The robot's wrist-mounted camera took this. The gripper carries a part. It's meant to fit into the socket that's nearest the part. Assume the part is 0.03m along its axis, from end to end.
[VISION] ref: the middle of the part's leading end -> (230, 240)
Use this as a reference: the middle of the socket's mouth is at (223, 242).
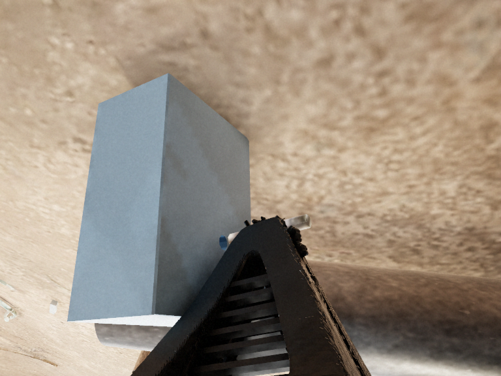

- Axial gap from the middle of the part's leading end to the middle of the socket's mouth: 3.3 mm
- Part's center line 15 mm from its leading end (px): (268, 230)
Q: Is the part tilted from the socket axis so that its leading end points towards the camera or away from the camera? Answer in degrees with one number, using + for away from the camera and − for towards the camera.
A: -2.0
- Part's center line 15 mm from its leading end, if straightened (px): (268, 234)
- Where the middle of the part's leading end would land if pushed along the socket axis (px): (223, 241)
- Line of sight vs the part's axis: 60.8°
